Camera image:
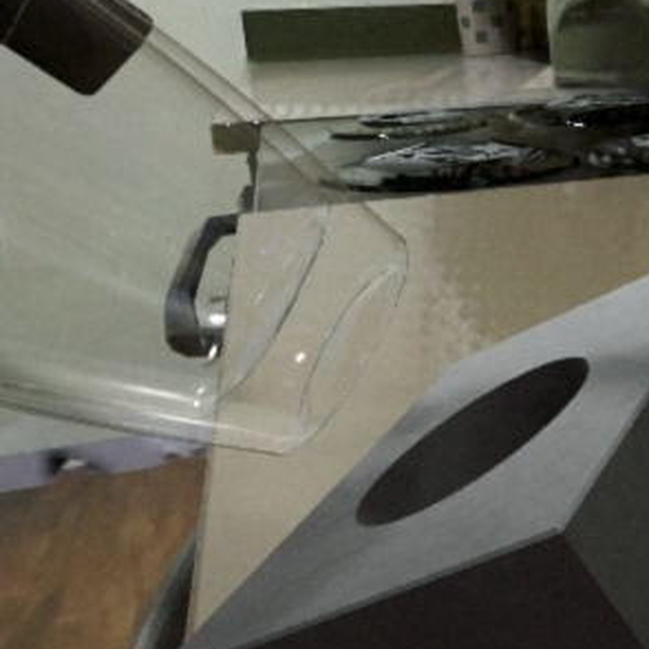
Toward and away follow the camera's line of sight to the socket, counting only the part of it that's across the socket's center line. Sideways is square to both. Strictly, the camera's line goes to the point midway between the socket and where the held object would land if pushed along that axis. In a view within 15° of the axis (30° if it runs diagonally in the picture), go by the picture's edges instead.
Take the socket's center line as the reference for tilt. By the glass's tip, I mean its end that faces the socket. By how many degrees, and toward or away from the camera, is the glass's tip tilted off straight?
7 degrees, away from the camera.

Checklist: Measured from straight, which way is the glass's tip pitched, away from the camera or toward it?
The tip is pitched 7° away from the camera.

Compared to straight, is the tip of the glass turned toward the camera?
No

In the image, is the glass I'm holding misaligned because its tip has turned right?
Yes

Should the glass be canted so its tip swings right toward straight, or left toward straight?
Left

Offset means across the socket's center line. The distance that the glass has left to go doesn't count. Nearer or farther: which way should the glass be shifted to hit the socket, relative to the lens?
Farther

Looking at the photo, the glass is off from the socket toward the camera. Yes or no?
Yes

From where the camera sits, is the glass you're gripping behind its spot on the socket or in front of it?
In front

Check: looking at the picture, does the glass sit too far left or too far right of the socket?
Too far left
